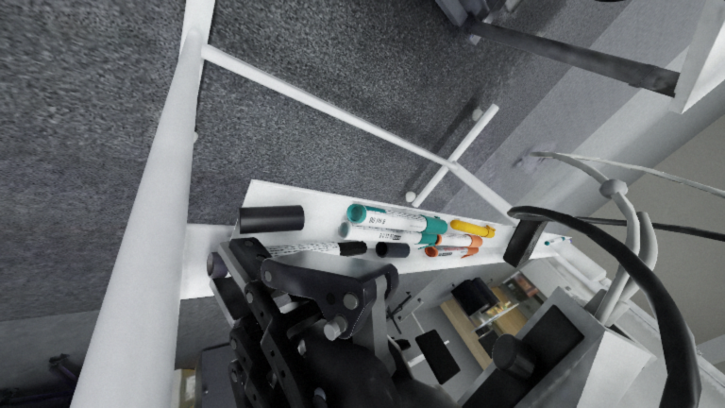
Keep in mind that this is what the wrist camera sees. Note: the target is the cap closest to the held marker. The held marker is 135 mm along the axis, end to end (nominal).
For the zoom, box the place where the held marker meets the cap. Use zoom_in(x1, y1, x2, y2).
zoom_in(300, 190, 400, 290)
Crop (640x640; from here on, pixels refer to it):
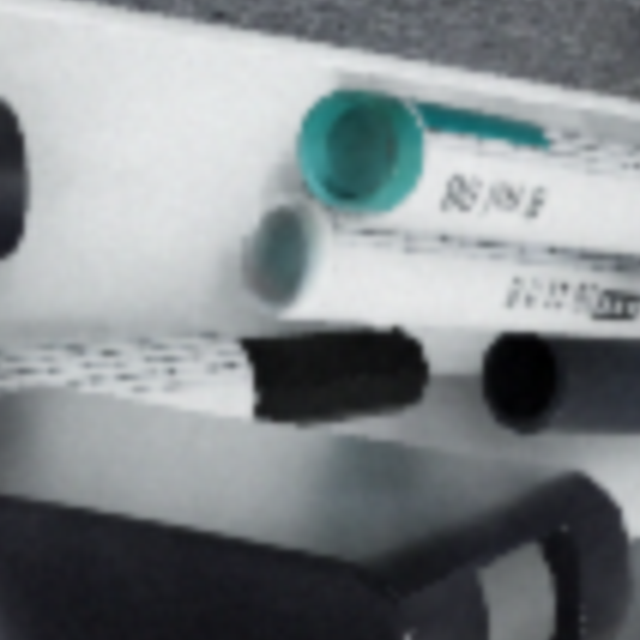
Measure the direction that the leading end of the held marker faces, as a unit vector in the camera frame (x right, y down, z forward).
[0.68, 0.07, 0.73]
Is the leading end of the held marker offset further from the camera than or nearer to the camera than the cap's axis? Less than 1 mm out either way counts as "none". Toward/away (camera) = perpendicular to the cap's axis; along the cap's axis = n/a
further
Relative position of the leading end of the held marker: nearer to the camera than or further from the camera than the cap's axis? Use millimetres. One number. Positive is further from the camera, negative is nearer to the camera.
5.0
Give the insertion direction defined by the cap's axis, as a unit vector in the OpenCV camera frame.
[0.72, 0.18, 0.67]
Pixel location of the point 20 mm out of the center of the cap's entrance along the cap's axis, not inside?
(443, 369)
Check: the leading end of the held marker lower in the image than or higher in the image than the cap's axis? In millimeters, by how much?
0.5 mm lower
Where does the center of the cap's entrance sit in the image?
(524, 375)
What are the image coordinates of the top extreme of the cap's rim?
(527, 330)
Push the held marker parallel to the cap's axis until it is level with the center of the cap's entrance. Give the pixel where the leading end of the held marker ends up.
(502, 377)
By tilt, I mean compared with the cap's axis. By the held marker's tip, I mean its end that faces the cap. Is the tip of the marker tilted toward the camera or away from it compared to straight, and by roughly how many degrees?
Away from the camera, 3°
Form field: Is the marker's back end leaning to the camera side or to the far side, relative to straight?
The back end leans 3° to the camera side.
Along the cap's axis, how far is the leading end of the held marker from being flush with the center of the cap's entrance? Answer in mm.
25.5 mm
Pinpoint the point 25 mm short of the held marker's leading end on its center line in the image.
(284, 382)
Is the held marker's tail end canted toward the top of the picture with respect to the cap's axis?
no
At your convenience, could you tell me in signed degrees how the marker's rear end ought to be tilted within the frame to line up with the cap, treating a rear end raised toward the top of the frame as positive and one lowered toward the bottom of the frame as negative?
+7°
